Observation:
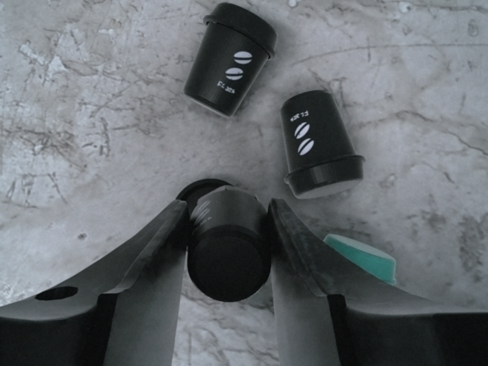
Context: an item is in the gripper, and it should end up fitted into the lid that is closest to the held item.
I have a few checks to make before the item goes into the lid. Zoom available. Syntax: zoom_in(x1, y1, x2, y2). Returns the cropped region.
zoom_in(120, 120, 330, 330)
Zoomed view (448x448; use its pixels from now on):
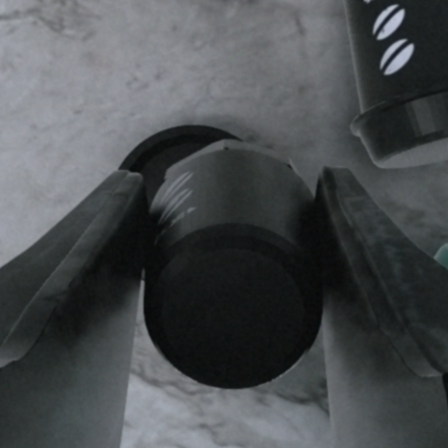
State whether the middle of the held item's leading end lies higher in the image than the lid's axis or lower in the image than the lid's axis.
lower
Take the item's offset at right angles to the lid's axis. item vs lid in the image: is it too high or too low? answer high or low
low
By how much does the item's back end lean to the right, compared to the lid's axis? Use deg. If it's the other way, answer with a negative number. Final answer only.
0
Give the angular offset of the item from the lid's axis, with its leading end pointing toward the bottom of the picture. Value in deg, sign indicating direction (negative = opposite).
-18
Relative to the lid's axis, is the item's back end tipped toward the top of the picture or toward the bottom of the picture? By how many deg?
18° down
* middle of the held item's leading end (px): (234, 217)
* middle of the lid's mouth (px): (193, 210)
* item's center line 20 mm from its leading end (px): (234, 258)
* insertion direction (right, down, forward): [-0.04, 0.07, 1.00]
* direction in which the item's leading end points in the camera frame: [-0.03, -0.24, 0.97]
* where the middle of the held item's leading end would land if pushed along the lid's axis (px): (234, 215)
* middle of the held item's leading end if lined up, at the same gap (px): (187, 211)
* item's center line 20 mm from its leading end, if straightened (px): (235, 220)
